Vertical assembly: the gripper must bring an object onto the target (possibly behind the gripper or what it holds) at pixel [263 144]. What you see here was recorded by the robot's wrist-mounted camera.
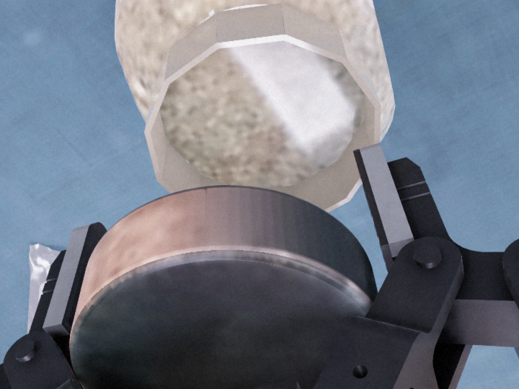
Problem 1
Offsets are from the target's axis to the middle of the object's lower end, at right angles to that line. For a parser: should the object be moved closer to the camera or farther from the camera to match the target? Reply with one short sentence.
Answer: It should be moved closer to the camera.
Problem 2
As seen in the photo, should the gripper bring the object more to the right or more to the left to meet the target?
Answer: It should bring it more to the right.
